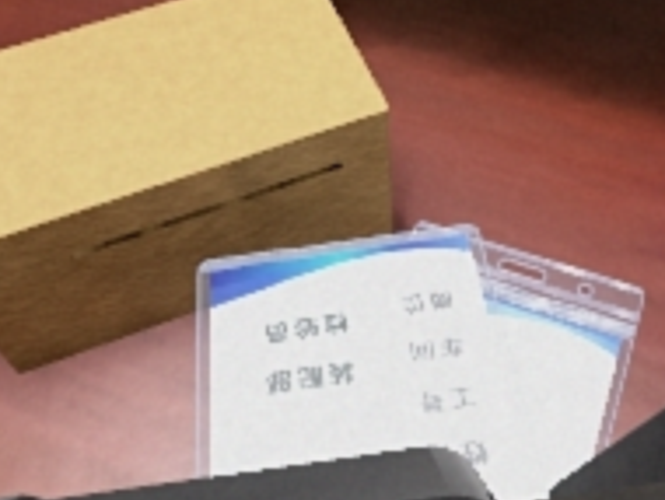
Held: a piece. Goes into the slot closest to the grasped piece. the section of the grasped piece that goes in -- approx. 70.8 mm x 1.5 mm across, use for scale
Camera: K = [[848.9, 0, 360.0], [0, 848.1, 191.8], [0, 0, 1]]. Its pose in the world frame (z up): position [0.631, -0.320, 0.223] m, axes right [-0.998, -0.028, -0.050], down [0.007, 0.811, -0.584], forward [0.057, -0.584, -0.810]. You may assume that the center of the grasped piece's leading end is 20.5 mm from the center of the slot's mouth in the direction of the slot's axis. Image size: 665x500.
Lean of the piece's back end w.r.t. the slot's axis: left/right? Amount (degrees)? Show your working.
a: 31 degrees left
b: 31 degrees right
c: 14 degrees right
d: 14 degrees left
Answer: Leading end at (337, 242)
50 mm back along its center line: (361, 426)
If it were straight, that would be at (417, 420)
The difference has a component of 54.8 px left
At about 4.65 px/mm, that's 54.8 / 4.65 = 11.8 mm
Its back end leans asin(11.8 / 50) = 14° that way, so its leading end points right
Answer: d
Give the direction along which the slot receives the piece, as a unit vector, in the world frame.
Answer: [0.39, -0.92, 0.00]
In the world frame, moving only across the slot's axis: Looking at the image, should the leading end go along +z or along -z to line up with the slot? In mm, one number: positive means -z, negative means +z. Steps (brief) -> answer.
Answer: Move right ≈ -26.7 mm, along [-0.92, -0.39, 0.08]
Move to the far side ≈ -4.9 mm, along [-0.07, -0.03, -1.00]
z: -26.7 × 0.08 + -4.9 × -1.0 = 2.8 mm
Answer: -2.8
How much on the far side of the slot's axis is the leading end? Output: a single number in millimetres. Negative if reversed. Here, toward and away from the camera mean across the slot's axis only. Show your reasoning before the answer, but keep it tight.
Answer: Leading end at (337, 242), slot at (210, 209)
Gap along the axis ≈ 20.5 mm
Pushed straight in, it lands at (310, 181)
Its miss has a component of 11.2 px to the far side
Scale that way ≈ 2.29 px/mm
Offset = 11.2 / 2.29 = 4.9 mm
Answer: 4.9
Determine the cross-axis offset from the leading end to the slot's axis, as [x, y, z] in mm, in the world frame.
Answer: [24.9, 10.5, 2.7]
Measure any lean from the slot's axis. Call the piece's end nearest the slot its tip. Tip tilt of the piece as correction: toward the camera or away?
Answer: As correction, the tip should be tilted 6° toward the camera.
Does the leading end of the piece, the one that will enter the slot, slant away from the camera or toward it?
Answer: away
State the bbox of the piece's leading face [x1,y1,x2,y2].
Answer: [202, 221, 472, 262]
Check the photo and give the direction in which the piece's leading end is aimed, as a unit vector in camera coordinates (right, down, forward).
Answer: [-0.12, -0.75, 0.66]
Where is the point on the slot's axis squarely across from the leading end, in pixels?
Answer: (233, 272)
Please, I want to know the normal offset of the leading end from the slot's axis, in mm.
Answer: 27.1 mm
